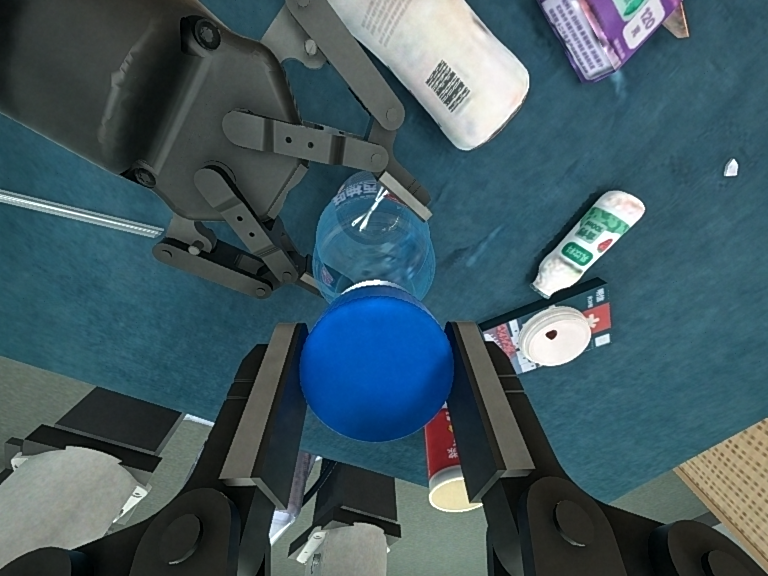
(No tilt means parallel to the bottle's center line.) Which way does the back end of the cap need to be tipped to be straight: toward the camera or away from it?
The back end needs to be tipped away from the camera.

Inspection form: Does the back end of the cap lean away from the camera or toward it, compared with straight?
The back end leans 19° toward the camera.
